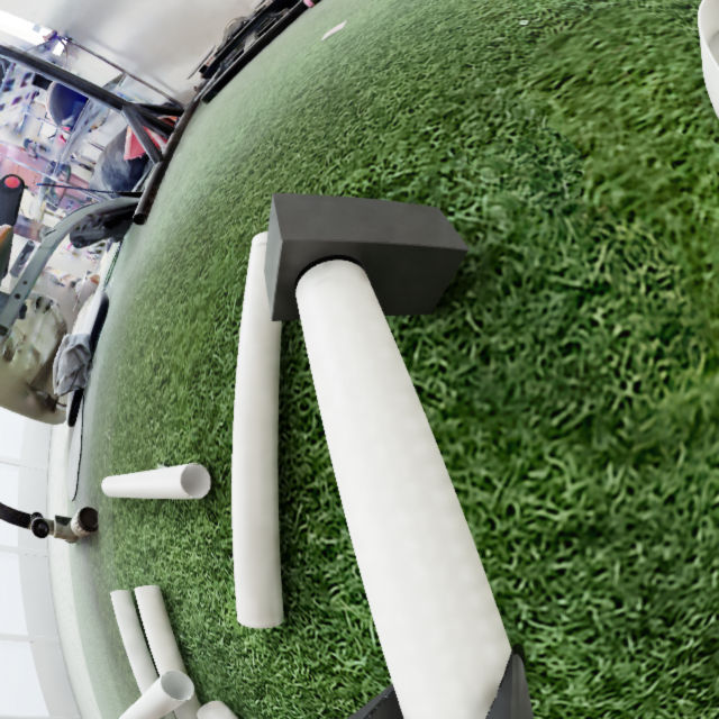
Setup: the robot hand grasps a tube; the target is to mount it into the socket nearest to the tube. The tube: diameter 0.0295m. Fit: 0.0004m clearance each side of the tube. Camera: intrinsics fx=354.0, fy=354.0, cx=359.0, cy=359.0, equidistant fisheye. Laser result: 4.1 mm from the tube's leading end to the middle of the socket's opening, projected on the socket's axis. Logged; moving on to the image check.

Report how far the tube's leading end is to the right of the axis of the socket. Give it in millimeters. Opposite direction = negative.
-0.1

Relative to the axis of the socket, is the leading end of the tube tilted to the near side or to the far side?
Far side

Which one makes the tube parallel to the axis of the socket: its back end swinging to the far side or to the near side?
Far side

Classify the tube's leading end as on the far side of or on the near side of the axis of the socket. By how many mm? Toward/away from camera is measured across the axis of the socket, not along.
Near side, 0.5 mm

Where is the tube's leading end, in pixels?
[332, 289]

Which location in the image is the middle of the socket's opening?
[330, 283]

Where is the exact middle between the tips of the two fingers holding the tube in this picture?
[465, 661]

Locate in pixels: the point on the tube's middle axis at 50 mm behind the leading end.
[364, 393]

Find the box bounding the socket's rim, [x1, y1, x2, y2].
[294, 254, 366, 308]

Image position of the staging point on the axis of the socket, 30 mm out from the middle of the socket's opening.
[349, 341]

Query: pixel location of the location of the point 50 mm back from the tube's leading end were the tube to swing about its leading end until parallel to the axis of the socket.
[367, 400]

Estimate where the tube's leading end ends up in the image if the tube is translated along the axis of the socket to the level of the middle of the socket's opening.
[330, 282]
